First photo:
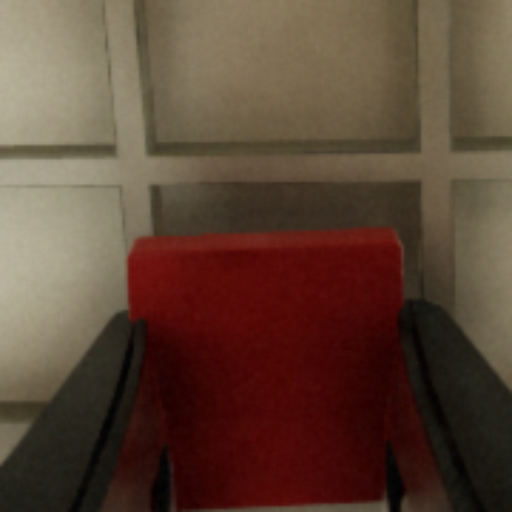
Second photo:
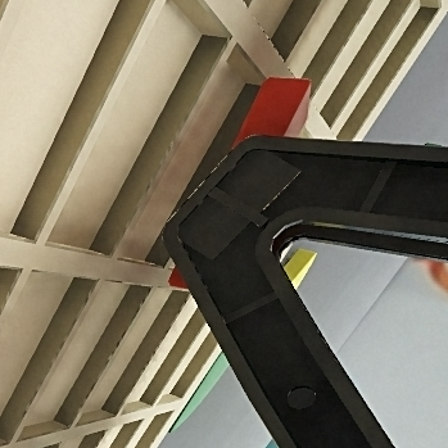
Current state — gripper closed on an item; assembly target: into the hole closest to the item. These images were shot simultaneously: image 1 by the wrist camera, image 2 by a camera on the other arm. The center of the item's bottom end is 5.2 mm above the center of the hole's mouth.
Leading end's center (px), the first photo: (268, 356)
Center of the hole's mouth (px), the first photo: (290, 307)
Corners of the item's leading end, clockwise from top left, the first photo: (131, 235), (396, 225), (400, 473), (143, 485)
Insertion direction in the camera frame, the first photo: [0.08, -0.22, 0.97]
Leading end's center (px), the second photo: (218, 196)
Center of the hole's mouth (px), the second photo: (194, 171)
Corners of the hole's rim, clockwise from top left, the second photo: (236, 43), (270, 86), (163, 267), (117, 258)
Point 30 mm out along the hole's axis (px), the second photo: (441, 225)
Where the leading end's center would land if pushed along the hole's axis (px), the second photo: (181, 187)
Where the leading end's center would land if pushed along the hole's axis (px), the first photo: (274, 329)
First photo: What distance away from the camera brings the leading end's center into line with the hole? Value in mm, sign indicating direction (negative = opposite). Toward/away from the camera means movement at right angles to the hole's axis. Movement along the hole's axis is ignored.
-2.8
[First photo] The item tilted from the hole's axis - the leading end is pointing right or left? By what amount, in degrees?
Left, 6°
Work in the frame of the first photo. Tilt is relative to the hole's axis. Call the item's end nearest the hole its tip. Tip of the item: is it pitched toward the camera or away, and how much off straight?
Away, 7°
